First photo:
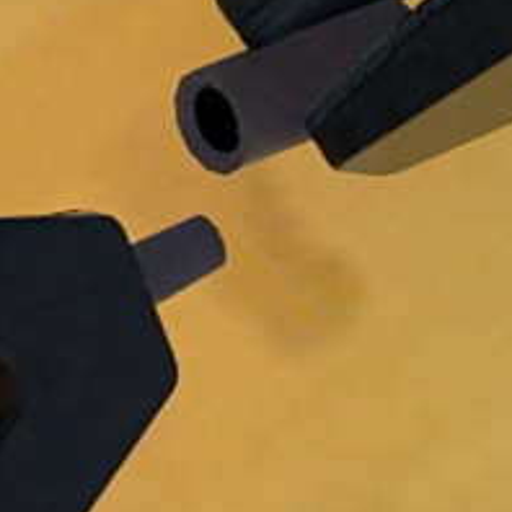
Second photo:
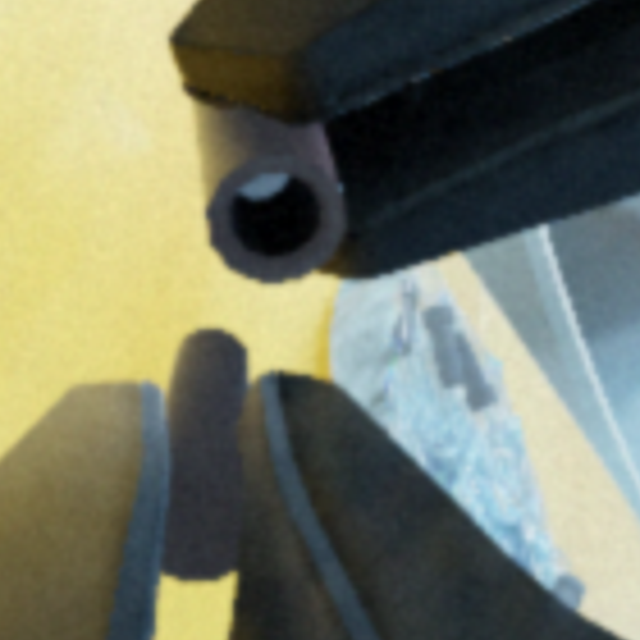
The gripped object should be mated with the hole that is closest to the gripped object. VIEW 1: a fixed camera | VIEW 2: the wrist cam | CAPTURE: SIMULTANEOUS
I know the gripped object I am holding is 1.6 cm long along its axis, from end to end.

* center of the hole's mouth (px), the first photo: [212, 122]
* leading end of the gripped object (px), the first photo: [208, 241]
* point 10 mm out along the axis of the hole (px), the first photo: [110, 160]
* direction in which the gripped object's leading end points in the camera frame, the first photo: [0.78, -0.39, 0.48]
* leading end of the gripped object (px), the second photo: [211, 360]
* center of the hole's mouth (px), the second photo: [276, 219]
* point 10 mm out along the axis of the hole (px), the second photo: [289, 293]
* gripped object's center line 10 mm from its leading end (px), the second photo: [202, 461]
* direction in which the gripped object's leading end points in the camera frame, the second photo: [0.05, -0.35, 0.94]
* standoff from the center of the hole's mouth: 1 mm
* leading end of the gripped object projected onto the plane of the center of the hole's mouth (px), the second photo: [211, 349]
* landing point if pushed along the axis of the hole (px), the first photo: [222, 235]

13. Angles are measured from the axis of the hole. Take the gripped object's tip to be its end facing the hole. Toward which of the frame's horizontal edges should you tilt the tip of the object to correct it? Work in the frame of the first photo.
Toward the bottom edge

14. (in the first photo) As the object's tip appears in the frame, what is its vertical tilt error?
Tip tilted up

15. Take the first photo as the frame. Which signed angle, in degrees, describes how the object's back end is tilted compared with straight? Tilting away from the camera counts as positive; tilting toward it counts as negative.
+5°

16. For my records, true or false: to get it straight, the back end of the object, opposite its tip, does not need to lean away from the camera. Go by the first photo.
True

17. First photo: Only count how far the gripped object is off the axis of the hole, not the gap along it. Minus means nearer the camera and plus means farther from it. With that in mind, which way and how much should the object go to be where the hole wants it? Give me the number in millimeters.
-4 mm

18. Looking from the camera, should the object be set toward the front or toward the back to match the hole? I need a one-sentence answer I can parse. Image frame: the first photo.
It should be set toward the front.

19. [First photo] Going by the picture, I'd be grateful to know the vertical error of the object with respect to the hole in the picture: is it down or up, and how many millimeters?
Down, 8 mm

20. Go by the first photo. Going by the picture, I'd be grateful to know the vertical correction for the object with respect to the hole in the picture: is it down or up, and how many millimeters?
Up, 8 mm
